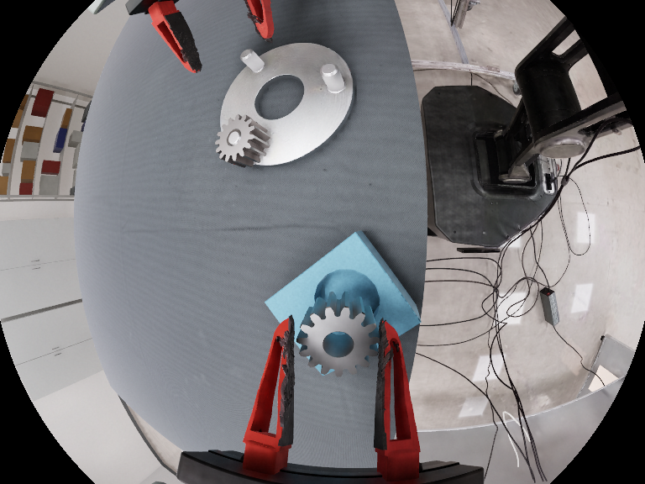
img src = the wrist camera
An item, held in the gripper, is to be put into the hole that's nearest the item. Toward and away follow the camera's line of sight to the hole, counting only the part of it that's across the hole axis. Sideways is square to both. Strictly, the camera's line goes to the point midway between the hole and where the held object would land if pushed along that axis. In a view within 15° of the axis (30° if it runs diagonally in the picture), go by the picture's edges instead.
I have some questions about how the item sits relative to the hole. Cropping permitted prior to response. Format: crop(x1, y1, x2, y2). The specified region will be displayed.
crop(250, 250, 380, 380)
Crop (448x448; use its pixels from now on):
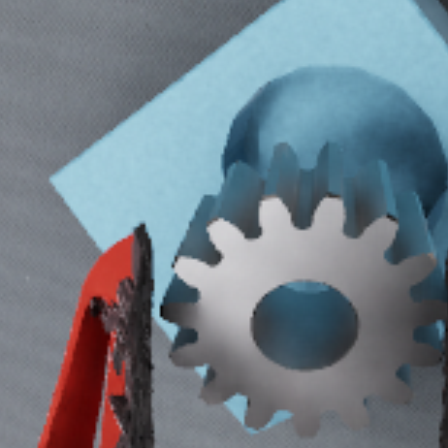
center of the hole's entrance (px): (332, 177)
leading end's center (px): (309, 254)
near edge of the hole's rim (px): (383, 77)
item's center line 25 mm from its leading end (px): (304, 325)
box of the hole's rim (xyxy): [221, 65, 447, 279]
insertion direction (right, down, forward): [0.28, -0.08, 0.96]
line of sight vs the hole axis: 22 deg
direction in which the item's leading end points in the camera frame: [0.10, -0.08, 0.99]
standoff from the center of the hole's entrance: 17.5 mm
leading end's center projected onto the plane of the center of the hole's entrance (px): (328, 217)
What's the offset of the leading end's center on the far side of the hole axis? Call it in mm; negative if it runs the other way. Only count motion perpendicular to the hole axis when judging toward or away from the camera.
7.8
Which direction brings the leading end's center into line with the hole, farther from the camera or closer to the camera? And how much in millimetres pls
closer, 7.8 mm
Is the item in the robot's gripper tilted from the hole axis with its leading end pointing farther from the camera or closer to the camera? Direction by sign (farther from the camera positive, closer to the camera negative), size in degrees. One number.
4
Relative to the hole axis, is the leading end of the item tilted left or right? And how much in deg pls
left, 10 deg
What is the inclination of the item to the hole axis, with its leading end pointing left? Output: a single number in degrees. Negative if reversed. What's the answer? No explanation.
10
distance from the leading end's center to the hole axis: 8.4 mm
